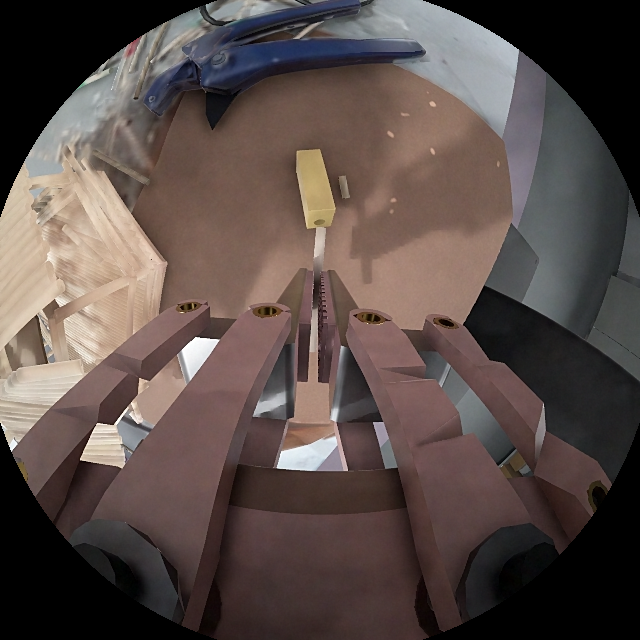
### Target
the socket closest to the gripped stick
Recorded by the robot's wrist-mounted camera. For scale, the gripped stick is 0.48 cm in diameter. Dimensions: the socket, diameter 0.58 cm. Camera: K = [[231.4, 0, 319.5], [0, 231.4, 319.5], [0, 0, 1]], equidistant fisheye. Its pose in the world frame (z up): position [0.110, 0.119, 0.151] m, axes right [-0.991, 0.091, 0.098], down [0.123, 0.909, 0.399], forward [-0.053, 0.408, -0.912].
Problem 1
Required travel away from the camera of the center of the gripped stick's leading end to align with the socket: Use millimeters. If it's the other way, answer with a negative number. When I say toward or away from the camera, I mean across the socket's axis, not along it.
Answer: 0
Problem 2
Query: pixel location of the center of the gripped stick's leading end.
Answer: (321, 228)
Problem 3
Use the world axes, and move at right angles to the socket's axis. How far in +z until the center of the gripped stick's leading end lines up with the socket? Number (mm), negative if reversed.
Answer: 0
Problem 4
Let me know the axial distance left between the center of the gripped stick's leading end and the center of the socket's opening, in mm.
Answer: 4
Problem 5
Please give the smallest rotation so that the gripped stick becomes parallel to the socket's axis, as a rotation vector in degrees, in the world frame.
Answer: [13, -6, 12]
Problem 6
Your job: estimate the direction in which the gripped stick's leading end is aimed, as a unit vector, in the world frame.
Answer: [-0.19, -0.95, -0.26]
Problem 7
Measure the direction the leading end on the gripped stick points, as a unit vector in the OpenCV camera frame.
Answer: [0.08, -0.99, -0.14]
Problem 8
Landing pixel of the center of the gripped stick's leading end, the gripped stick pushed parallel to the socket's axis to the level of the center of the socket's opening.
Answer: (319, 222)
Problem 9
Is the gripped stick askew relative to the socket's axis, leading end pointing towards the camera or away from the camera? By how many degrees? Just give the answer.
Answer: 11° towards
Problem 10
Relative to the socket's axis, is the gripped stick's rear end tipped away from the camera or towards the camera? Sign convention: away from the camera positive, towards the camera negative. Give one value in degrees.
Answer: +11
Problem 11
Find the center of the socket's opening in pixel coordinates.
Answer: (319, 222)
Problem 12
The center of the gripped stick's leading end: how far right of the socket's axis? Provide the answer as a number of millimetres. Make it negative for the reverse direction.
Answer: 0
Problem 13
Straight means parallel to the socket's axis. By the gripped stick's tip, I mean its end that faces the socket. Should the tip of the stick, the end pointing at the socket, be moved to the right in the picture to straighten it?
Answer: No
